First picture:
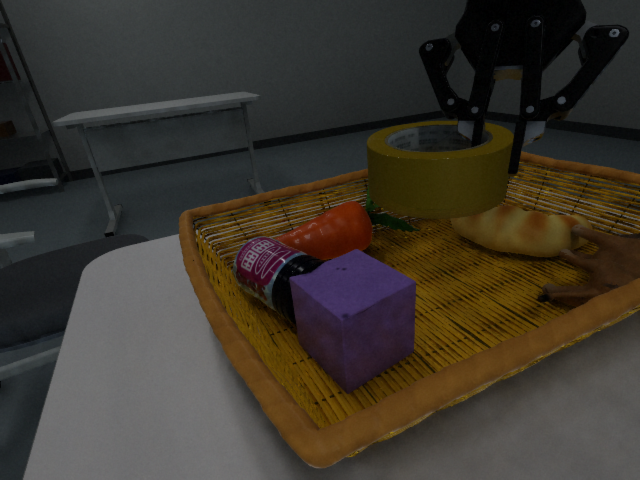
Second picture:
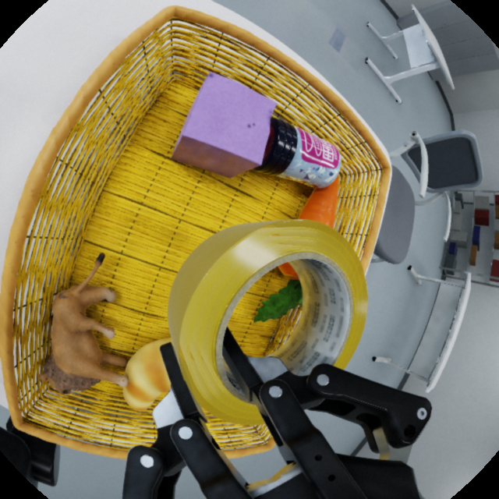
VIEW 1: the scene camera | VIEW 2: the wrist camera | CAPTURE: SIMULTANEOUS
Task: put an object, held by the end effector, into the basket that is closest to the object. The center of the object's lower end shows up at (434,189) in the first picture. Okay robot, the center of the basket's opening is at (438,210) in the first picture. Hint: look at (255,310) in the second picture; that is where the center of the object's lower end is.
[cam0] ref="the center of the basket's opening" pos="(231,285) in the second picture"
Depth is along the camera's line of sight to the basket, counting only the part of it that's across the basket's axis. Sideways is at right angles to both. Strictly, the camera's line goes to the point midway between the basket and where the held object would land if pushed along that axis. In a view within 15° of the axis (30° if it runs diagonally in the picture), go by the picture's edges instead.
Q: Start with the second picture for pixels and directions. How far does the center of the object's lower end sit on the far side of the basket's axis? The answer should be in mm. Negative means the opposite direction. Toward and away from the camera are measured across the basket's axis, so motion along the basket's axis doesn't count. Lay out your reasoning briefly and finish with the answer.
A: The second picture: leading end at (255,310), basket at (231,285)
The first picture: leading end at (434,189), basket at (438,210)
Let g be the gap along the axis, d the offset away from the second picture's camera, and s the offset downward in the second picture
s ≈ 3.8 mm
In the second picture it looks 21.9 mm out along the axis: 0.47 g + 0.88 d - 0.03 s = 21.9
In the first picture it looks 17.5 mm out along the axis: 0.92 g + 0.34 d + 0.17 s = 17.5
Solving: g = 11.3 mm, d = 19.0 mm
Answer: +19.0

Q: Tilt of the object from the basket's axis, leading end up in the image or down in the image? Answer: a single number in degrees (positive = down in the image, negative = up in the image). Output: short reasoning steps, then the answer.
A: Leading end at (255,310)
30 mm back along its center line: (281,327)
If it were straight, that would be at (282,329)
The difference has a component of 1.4 px up in the image
At about 1.86 px/mm, that's 1.4 / 1.86 = 0.8 mm
Its rear end leans asin(0.8 / 30) = 2° that way, so its leading end points down in the image
Answer: +2

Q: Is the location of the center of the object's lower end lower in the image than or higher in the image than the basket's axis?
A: Lower

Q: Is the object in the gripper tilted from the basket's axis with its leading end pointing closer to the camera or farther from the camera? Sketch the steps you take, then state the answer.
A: If it were straight, the object would be seen about 37° from end-on
It's seen about 33° from end-on
Its rear end leans 37 - 33 = 4° closer to the camera, so its leading end points farther from the camera
Answer: Farther
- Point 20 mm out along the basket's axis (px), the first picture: (440,187)
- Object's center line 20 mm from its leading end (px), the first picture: (435,167)
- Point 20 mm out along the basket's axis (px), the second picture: (244,295)
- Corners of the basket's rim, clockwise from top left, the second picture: (188,1), (389,165), (271,451), (19,426)
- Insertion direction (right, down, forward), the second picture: [-0.46, -0.12, 0.88]
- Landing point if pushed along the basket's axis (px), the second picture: (247,304)
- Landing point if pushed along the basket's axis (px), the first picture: (433,201)

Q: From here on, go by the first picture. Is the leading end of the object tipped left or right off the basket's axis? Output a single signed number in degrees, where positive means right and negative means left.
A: 0

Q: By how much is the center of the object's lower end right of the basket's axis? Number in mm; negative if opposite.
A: -4.7

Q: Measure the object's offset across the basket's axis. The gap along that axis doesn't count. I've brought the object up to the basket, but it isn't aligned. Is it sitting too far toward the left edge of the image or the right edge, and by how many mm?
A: The left edge, 4.7 mm
